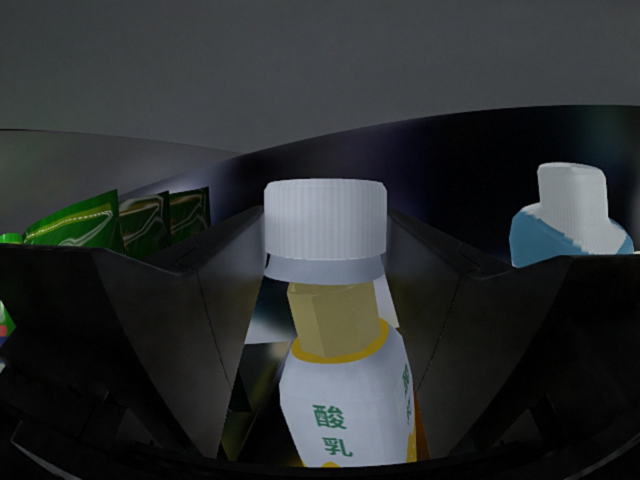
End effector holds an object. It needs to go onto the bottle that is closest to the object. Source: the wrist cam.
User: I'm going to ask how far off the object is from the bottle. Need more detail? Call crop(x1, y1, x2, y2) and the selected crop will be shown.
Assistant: crop(160, 160, 420, 420)
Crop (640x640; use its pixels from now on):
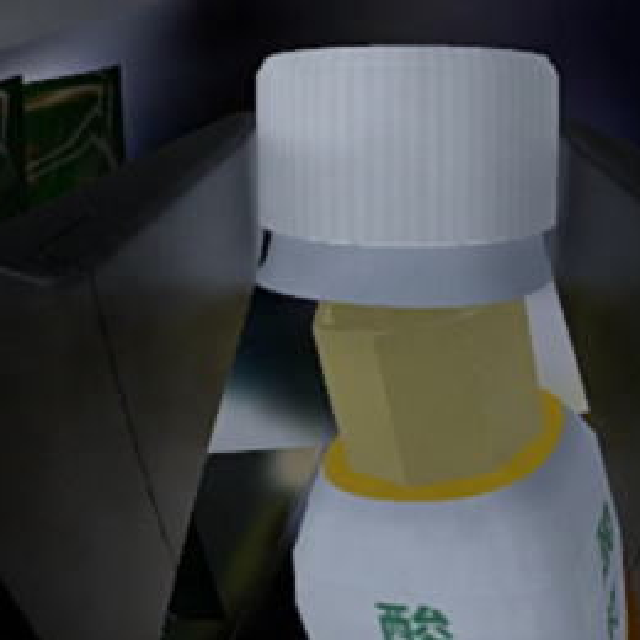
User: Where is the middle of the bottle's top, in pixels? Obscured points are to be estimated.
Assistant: [415, 293]
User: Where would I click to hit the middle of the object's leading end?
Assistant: [407, 270]
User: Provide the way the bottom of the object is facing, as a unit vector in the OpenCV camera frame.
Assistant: [0.00, 0.99, 0.11]
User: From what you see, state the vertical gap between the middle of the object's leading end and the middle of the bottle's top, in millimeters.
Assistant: 6.7 mm
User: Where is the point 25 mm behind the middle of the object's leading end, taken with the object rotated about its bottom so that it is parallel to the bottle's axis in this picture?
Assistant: [366, 73]
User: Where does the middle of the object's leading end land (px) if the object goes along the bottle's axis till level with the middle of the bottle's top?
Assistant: [417, 320]
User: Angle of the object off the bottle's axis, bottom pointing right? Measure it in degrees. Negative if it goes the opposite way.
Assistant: -11
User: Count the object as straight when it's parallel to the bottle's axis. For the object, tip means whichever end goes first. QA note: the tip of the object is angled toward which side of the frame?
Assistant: Left
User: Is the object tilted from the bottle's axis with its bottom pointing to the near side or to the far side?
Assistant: Near side
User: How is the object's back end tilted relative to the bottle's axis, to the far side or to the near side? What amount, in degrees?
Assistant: Far side, 4°
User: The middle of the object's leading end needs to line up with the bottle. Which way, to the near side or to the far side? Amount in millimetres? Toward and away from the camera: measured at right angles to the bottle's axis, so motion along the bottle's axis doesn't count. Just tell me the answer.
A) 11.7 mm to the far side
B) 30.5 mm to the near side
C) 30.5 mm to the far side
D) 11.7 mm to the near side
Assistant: A
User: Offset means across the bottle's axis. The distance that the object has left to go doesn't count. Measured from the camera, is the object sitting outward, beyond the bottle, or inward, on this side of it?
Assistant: Inward
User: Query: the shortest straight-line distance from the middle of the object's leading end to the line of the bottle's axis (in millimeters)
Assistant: 11.7 mm
